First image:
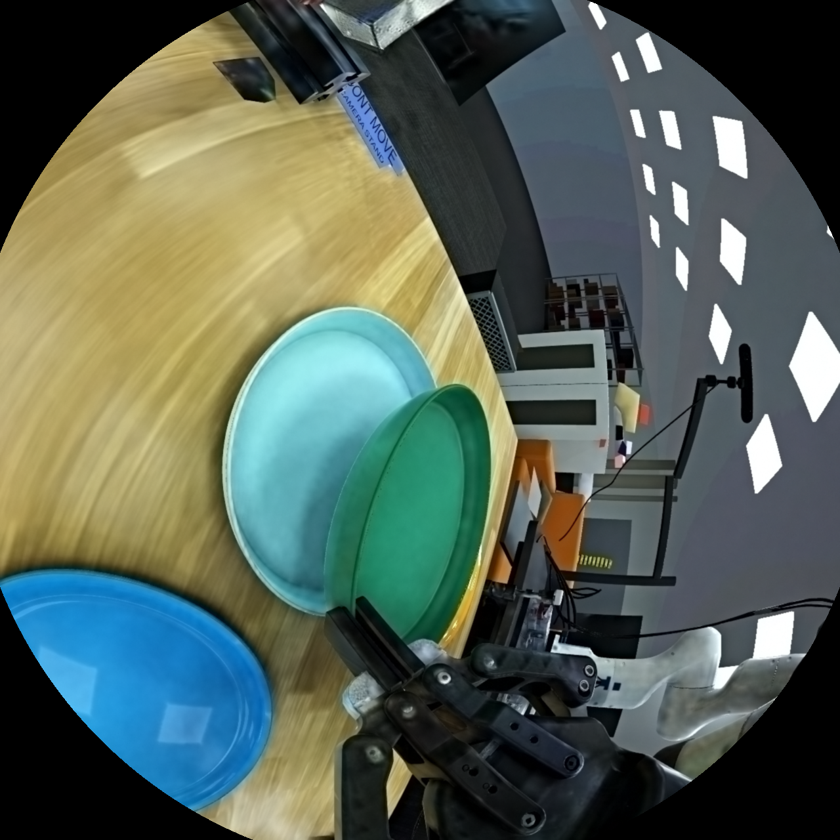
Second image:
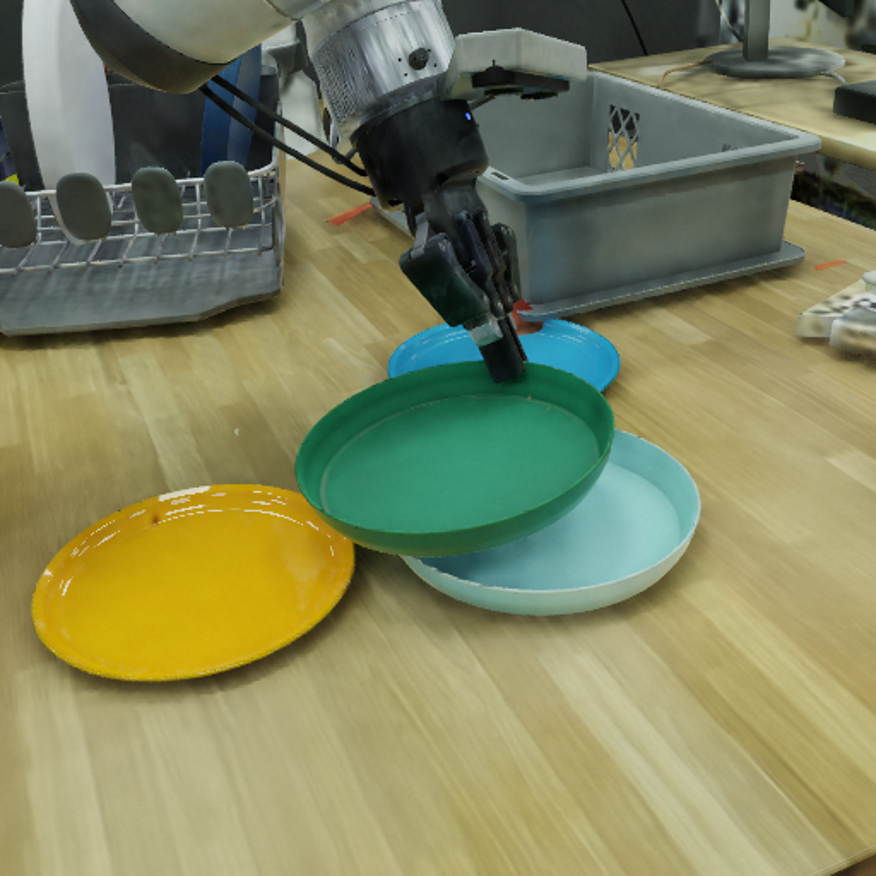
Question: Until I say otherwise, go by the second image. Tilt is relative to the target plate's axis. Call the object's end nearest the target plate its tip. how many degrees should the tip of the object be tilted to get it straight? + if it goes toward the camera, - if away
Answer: +2°

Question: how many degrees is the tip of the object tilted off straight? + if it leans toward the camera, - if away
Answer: -2°

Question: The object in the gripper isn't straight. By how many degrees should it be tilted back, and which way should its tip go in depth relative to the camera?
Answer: 2°, tip toward the camera

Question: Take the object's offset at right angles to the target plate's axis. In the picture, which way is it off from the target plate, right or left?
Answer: left

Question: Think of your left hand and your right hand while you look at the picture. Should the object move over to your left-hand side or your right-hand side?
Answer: It should move over to the right-hand side.

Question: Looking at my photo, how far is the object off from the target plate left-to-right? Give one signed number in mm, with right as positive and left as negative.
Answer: -46.2 mm

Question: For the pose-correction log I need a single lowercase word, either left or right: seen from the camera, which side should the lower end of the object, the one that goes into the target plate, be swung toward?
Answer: left

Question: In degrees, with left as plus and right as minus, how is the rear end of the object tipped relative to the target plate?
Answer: +6°

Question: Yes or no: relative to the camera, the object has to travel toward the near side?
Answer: Yes

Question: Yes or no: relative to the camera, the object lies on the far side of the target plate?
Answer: Yes
